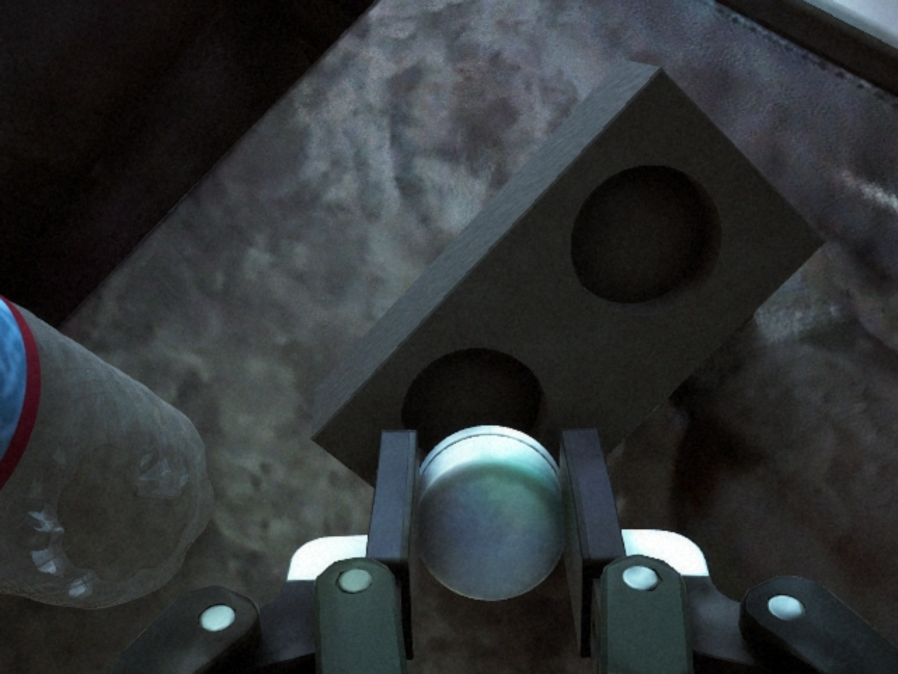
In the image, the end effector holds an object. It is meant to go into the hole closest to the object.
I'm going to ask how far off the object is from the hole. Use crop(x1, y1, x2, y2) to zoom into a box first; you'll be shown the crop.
crop(230, 234, 670, 674)
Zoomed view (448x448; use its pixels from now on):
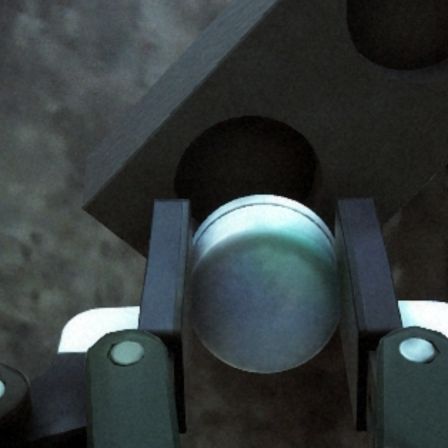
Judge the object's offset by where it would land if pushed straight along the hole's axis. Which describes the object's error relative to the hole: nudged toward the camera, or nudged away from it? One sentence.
It's nudged away from the camera.
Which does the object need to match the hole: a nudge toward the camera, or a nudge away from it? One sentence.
It needs a nudge toward the camera.
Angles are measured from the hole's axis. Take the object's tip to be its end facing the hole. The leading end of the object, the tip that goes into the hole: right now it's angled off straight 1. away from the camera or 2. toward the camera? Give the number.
1
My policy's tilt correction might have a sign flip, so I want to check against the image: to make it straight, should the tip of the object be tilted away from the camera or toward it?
The tip should be tilted toward the camera.
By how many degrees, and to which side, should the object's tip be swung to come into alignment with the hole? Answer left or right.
3.5 degrees, left
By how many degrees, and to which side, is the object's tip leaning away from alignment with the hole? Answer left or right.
3.5 degrees, right
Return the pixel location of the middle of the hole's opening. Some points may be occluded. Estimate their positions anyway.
[248, 187]
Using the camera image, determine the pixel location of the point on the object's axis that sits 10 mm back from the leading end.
[265, 289]
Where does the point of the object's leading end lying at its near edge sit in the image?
[243, 196]
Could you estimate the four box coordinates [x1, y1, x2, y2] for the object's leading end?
[186, 194, 339, 339]
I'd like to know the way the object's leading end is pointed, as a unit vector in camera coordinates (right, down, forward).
[0.00, -0.21, 0.98]
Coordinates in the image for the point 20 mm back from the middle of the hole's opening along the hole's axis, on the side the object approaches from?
[261, 231]
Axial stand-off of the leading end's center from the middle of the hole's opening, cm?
1.41 cm
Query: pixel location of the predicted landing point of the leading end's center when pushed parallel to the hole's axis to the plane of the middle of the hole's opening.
[254, 235]
